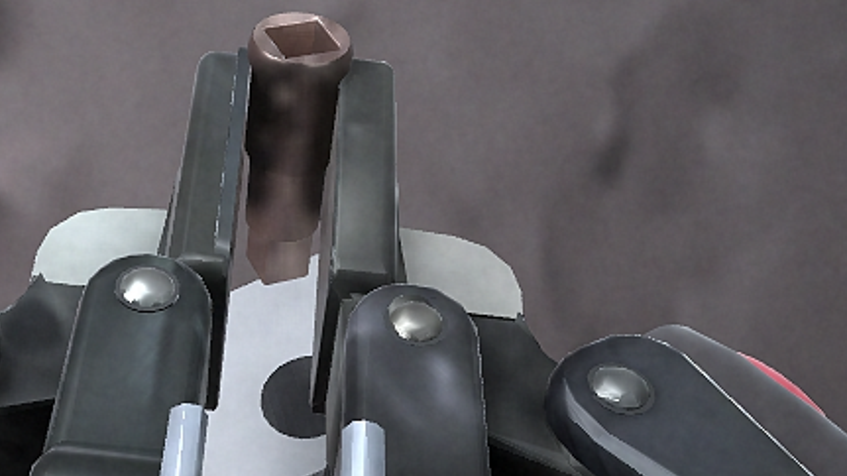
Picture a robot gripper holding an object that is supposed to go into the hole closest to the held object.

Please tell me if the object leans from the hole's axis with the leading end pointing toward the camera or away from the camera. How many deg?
7° toward
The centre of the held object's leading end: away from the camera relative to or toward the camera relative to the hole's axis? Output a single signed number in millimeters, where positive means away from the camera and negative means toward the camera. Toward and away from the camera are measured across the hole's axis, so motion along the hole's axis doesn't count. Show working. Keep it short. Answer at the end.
Leading end at (276, 267), hole at (308, 396)
Gap along the axis ≈ 21.4 mm
Pushed straight in, it lands at (304, 364)
Its miss has a component of 31.5 px away from the camera
Scale that way ≈ 6.11 px/mm
Offset = 31.5 / 6.11 = 5.2 mm
So: 5.2
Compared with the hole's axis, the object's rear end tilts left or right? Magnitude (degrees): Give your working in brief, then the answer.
Leading end at (276, 267)
30 mm back along its center line: (298, 67)
If it were straight, that would be at (229, 99)
The difference has a component of 76.3 px right
At about 8.88 px/mm, that's 76.3 / 8.88 = 8.6 mm
Its rear end leans asin(8.6 / 30) = 17° that way, so its leading end points left
So: 17° right
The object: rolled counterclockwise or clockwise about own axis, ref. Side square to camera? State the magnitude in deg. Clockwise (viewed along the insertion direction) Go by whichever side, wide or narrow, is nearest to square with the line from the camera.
27° counterclockwise
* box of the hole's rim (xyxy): [260, 355, 357, 438]
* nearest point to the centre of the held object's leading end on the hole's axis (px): (280, 299)
